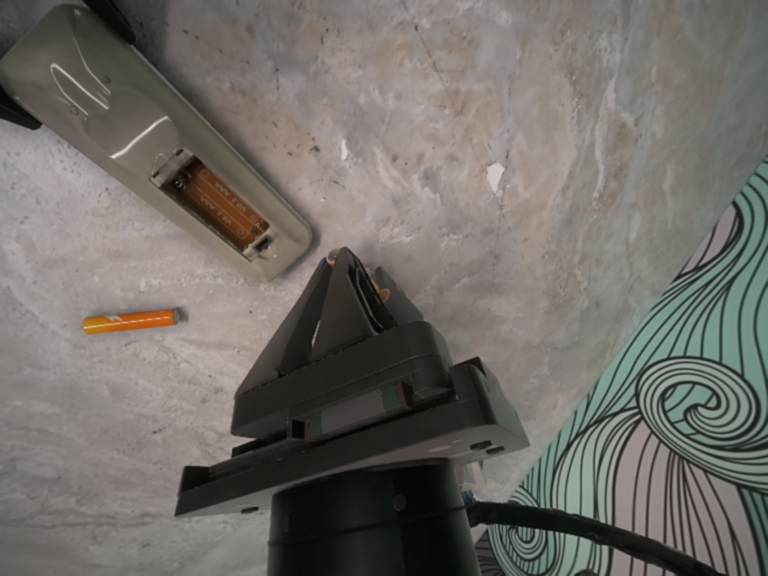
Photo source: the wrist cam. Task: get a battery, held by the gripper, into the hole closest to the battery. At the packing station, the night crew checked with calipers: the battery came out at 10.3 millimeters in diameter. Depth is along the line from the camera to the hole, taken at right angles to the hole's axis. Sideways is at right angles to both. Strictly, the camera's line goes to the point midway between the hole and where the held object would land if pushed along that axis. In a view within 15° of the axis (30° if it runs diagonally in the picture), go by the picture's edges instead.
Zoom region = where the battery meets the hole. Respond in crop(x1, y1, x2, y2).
crop(330, 260, 430, 360)
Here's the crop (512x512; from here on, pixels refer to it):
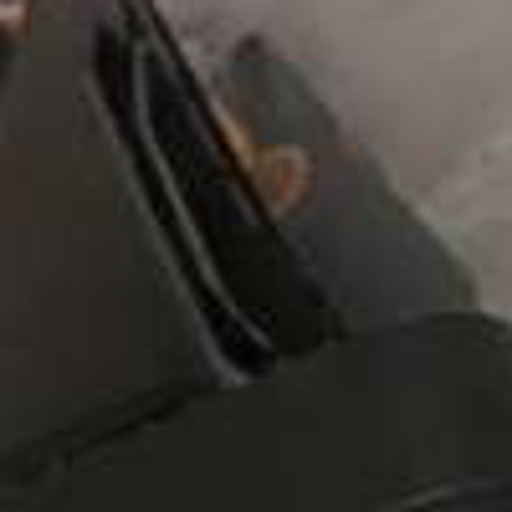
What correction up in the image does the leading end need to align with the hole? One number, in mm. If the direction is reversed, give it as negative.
2.1
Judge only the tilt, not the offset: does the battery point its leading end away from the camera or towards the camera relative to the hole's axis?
away
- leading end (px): [218, 165]
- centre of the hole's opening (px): [264, 187]
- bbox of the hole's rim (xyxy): [228, 151, 300, 224]
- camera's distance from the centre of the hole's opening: 19.1 cm
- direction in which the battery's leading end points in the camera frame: [0.43, 0.46, 0.78]
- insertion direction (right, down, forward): [0.59, 0.61, 0.54]
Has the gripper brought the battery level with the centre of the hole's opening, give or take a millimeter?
no
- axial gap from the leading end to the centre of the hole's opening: 7.0 mm
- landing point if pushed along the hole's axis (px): [252, 199]
